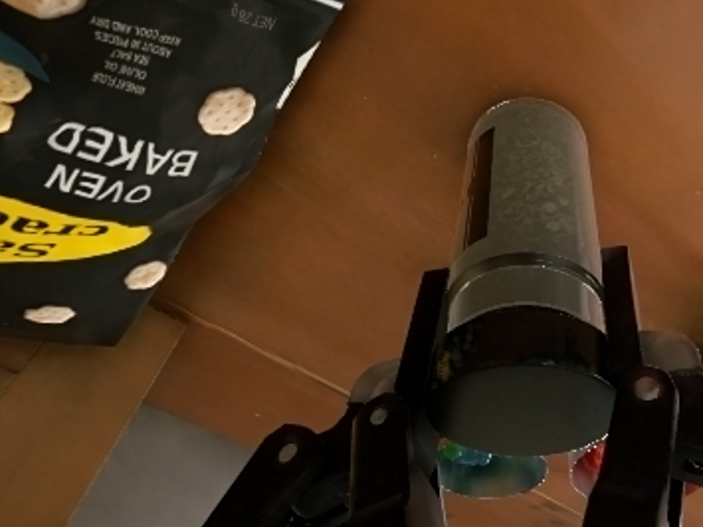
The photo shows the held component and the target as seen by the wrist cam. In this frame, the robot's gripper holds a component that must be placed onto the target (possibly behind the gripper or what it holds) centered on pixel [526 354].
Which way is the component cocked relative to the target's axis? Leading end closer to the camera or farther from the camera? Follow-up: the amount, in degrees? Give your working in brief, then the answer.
Leading end at (525, 363)
10 mm back along its center line: (525, 405)
If it were straight, that would be at (525, 403)
The difference has a component of 1.9 px farther from the camera
At about 2.48 px/mm, that's 1.9 / 2.48 = 0.8 mm
Its tail end leans asin(0.8 / 10) = 5° that way, so its leading end points closer to the camera
Answer: 5° closer

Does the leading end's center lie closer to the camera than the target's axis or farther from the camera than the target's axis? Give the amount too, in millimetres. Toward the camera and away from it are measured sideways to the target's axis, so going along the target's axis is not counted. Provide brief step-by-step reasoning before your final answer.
Leading end at (525, 363), target at (526, 354)
Gap along the axis ≈ 4.4 mm
Pushed straight on, it lands at (525, 347)
Its miss has a component of 7.0 px closer to the camera
Scale that way ≈ 2.47 px/mm
Offset = 7.0 / 2.47 = 2.8 mm
Answer: 2.8 mm closer
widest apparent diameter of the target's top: 162 px
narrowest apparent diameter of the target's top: 98 px
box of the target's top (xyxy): [444, 302, 606, 400]
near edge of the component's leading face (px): (526, 309)
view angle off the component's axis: 61°
